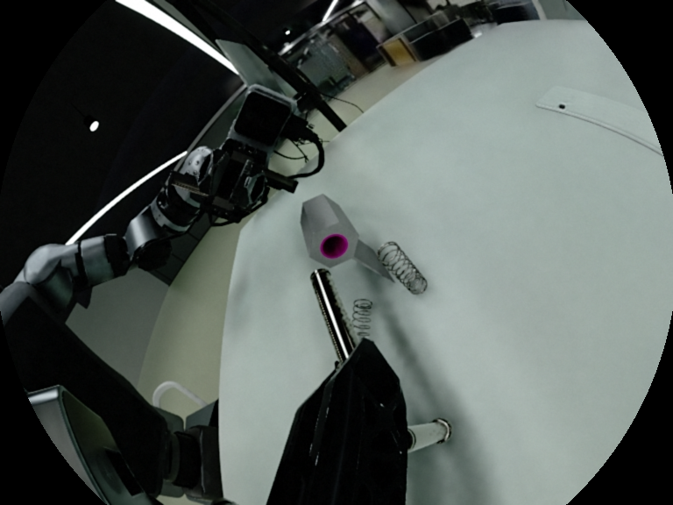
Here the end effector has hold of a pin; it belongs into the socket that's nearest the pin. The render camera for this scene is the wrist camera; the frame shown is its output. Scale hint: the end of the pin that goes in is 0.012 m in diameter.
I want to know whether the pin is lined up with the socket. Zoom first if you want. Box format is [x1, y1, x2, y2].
[240, 200, 380, 340]
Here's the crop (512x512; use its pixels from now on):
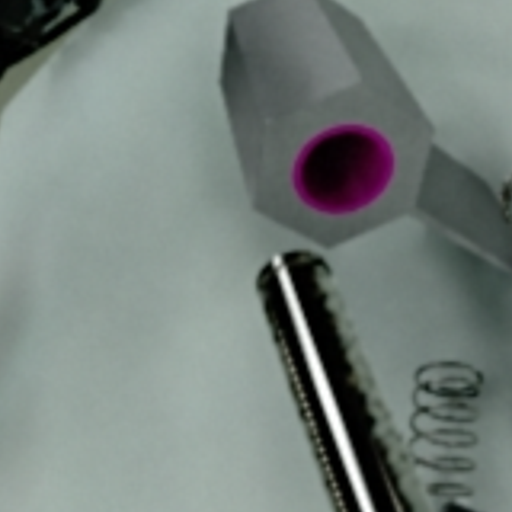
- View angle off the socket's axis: 35°
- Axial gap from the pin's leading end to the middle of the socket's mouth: 24.7 mm
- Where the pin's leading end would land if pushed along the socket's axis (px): (265, 189)
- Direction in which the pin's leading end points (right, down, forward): [-0.31, -0.63, 0.71]
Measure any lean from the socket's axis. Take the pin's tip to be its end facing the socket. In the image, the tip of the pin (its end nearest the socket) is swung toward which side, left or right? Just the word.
left
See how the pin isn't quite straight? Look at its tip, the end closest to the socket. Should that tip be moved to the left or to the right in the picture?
Right
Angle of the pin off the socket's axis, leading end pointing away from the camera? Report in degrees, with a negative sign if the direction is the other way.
-8
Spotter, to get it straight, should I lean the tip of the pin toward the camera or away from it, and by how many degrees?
Away from the camera, 8°
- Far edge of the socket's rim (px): (355, 204)
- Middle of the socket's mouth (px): (344, 170)
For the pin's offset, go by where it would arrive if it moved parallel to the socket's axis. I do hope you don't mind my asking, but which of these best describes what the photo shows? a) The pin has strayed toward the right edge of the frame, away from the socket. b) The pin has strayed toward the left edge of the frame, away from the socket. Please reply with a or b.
b
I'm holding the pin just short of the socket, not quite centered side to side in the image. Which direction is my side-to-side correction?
Rightward.
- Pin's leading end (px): (291, 275)
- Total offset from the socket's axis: 14.5 mm
